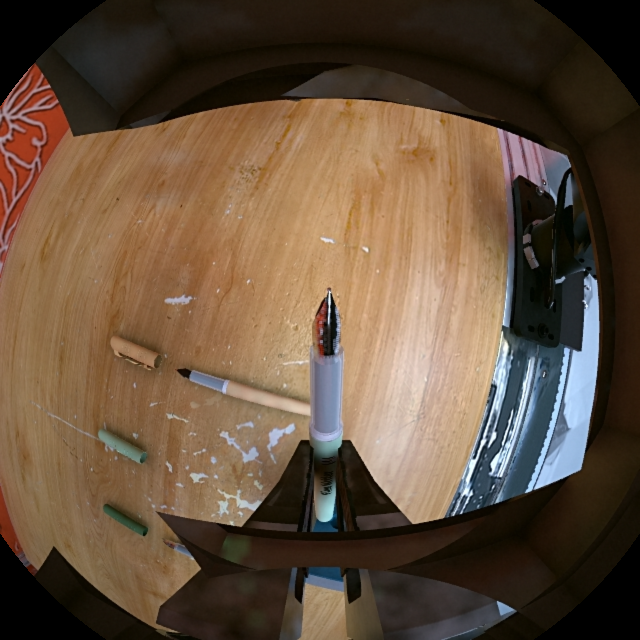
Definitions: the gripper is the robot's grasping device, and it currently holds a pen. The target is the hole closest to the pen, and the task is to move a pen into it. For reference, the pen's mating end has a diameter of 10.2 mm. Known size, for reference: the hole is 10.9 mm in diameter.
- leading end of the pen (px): (324, 515)
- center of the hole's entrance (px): (339, 521)
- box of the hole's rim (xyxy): [329, 513, 349, 529]
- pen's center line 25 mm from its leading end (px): (324, 497)
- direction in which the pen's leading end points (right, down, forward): [0.01, 0.90, 0.43]
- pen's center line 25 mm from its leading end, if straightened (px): (327, 497)
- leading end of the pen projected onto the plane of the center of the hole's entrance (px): (323, 518)
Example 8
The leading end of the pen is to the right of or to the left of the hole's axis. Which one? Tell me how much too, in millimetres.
9.1 mm left
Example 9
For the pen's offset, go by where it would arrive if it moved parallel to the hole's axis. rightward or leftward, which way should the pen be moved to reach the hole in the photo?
rightward
